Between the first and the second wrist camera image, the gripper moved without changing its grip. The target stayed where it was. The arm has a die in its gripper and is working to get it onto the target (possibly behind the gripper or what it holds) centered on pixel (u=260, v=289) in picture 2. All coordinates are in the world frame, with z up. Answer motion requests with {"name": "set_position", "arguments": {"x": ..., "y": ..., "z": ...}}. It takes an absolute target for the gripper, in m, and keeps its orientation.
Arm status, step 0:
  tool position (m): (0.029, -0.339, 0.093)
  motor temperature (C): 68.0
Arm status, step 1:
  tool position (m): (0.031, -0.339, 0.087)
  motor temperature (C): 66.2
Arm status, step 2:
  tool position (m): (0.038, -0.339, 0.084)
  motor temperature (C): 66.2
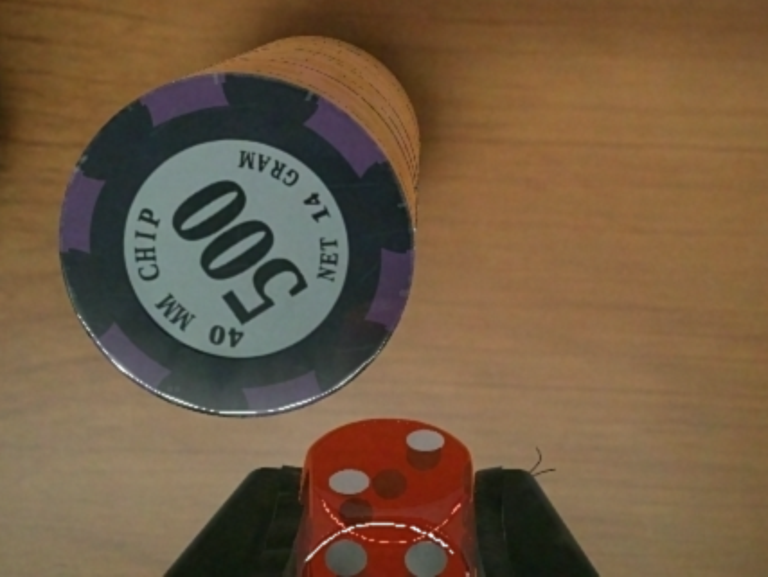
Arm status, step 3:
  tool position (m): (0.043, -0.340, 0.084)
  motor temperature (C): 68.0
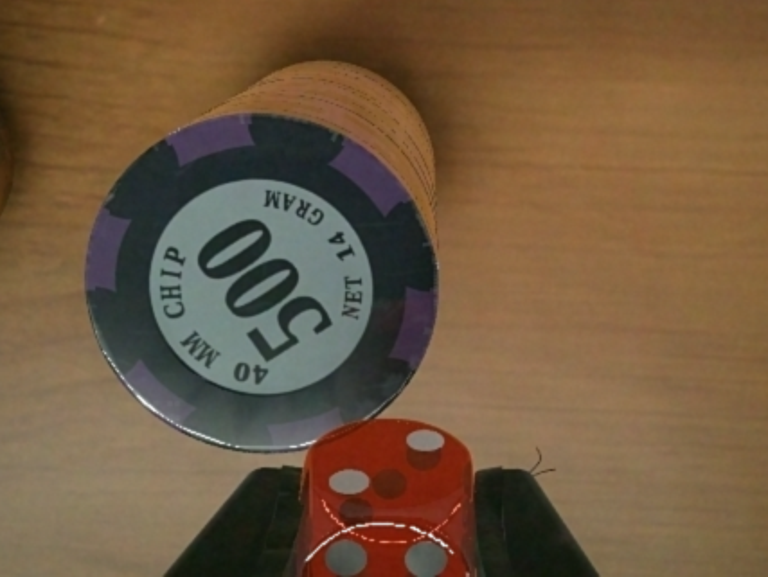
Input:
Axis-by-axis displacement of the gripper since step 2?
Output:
(0.005, -0.001, 0.000)
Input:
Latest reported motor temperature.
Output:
68.0 C
